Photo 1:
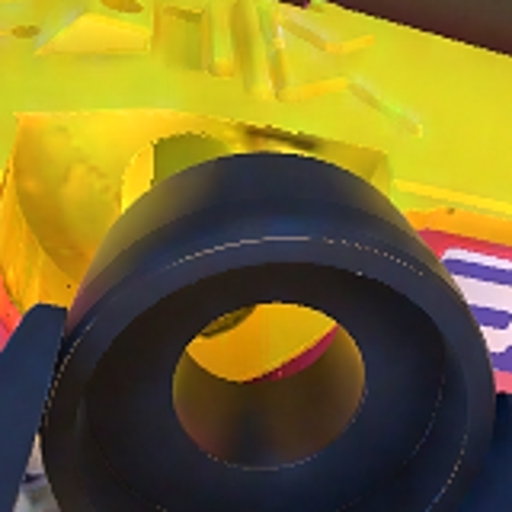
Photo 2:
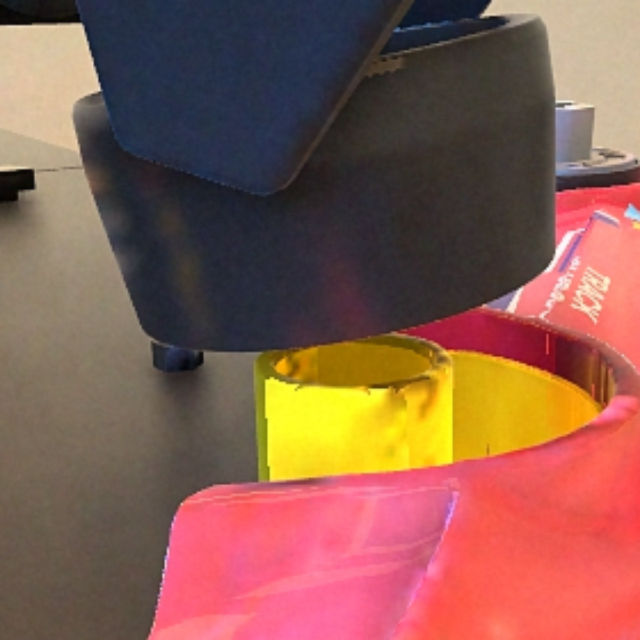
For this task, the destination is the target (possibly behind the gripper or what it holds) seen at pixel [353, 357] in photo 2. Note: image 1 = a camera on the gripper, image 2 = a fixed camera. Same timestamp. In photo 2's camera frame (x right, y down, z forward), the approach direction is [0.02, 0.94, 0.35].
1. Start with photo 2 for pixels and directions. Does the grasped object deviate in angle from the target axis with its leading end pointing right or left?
Right

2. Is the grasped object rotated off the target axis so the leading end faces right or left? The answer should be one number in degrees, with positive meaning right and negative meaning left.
9

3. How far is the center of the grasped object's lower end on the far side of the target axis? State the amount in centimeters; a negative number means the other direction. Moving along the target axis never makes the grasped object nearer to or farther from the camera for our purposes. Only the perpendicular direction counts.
0.86

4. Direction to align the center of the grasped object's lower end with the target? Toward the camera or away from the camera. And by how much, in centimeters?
Toward, 0.86 cm

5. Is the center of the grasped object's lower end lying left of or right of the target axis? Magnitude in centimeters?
Left, 0.06 cm

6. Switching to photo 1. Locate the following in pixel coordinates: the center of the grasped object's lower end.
[259, 310]

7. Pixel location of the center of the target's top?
[191, 286]

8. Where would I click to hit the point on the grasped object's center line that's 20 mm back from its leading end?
[274, 417]

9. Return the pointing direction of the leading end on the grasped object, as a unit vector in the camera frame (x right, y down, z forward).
[-0.13, -0.32, 0.94]

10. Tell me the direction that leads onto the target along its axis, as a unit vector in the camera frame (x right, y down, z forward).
[-0.14, -0.46, 0.88]

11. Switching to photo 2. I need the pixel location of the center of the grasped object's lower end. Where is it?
[346, 280]

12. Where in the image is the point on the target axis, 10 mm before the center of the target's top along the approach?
[351, 259]

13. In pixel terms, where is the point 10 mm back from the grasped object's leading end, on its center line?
[329, 186]

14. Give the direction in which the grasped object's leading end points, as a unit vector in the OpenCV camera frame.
[0.17, 0.92, 0.36]

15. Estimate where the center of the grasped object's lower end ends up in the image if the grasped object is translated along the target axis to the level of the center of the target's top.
[347, 333]

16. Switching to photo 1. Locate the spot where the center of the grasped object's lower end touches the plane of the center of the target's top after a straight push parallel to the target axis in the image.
[255, 280]
